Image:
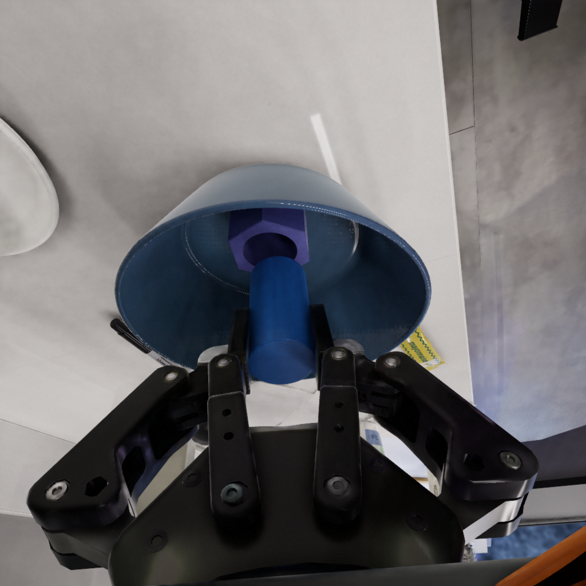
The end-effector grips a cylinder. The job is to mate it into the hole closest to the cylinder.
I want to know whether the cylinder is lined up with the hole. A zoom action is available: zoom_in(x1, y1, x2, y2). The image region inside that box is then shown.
zoom_in(140, 220, 360, 440)
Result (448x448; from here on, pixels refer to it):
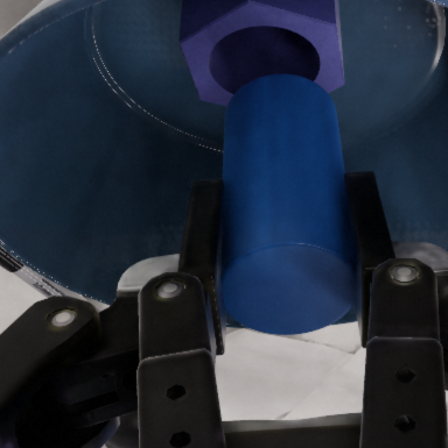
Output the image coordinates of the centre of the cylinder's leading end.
[280, 119]
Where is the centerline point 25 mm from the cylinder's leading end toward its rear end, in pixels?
[284, 182]
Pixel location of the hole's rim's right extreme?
[320, 65]
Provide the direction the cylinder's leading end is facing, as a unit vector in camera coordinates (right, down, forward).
[-0.06, -0.64, 0.77]
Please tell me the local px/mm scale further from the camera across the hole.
2.5
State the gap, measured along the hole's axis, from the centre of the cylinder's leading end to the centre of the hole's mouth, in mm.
16.1
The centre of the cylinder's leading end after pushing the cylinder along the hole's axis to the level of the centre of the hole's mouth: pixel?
[280, 73]
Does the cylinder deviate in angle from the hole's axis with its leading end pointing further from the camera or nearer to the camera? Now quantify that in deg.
14° further
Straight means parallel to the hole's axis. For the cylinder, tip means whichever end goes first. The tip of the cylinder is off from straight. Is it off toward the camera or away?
away
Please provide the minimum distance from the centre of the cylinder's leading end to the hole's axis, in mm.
5.5
